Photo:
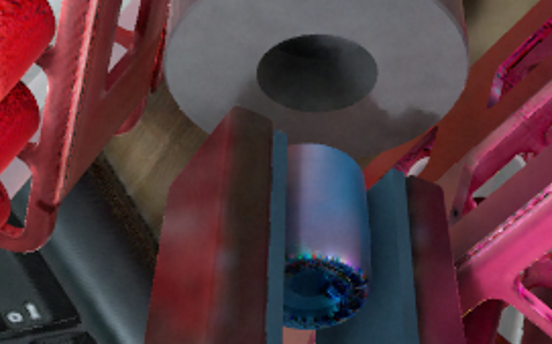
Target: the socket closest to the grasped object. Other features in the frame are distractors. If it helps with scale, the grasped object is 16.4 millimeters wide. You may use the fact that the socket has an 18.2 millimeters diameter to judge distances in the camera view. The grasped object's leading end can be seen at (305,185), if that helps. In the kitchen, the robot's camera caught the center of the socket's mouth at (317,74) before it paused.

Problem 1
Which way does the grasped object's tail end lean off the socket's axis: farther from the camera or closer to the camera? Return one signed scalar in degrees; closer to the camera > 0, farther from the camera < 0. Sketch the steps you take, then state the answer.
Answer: If it were straight, the grasped object would be seen about 56° from end-on
It's seen about 46° from end-on
Its tail end leans 56 - 46 = 10° closer to the camera, so its leading end points farther from the camera
So: 10

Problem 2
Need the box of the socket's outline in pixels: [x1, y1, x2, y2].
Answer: [256, 34, 377, 112]

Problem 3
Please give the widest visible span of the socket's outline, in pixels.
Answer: 121 px

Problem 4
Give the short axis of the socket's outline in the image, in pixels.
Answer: 77 px

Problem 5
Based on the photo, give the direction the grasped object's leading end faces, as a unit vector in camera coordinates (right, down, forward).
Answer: [-0.07, -0.58, 0.81]

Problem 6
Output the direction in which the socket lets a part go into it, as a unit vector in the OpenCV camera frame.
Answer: [-0.03, -0.71, 0.71]

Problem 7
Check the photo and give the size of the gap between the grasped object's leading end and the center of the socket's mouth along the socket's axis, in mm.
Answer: 19.5 mm

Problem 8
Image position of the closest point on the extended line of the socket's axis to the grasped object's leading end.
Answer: (318,184)

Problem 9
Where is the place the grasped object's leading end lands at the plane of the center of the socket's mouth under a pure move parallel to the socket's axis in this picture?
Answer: (305,75)

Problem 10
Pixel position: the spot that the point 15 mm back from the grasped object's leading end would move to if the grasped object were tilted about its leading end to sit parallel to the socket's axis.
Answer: (305,284)
